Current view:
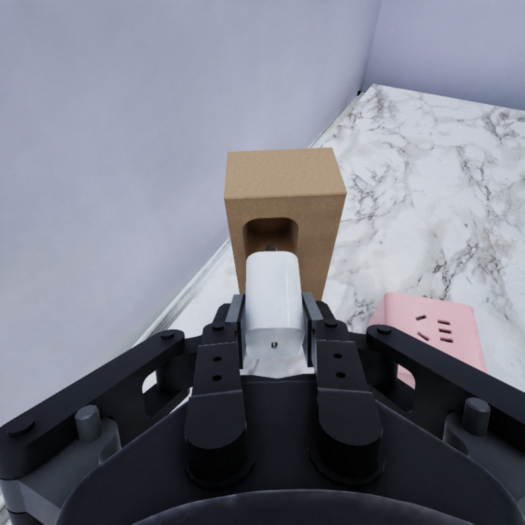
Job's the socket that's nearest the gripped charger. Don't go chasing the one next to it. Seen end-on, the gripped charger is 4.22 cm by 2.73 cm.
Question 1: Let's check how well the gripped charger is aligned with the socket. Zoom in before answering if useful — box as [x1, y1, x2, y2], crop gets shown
[140, 160, 350, 370]
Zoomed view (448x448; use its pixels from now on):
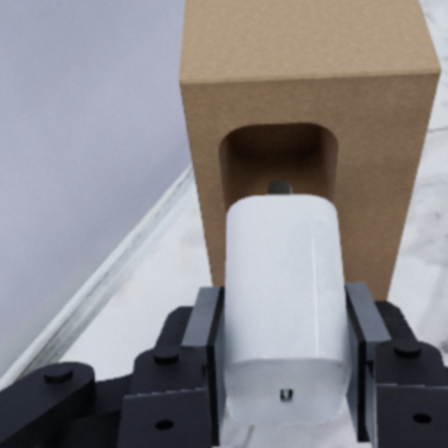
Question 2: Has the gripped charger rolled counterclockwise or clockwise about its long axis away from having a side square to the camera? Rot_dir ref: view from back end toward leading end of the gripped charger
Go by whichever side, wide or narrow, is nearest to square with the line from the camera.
clockwise
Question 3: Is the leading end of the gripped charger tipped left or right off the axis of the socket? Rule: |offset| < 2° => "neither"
neither
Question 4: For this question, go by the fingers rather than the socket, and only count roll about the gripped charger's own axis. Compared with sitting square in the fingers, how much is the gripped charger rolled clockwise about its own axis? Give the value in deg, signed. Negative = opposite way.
1
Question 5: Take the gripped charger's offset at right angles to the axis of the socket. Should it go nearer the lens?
Yes
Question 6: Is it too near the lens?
No
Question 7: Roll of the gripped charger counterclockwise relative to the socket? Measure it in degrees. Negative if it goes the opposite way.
-1
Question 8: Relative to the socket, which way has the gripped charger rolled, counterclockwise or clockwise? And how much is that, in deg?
1° clockwise
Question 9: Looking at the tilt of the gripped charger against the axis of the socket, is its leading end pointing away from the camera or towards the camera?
towards
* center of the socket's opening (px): (278, 185)
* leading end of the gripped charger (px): (279, 194)
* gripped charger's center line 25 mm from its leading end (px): (281, 271)
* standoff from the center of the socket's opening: 0.7 mm
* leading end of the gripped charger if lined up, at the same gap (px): (278, 187)
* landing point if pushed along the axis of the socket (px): (279, 193)
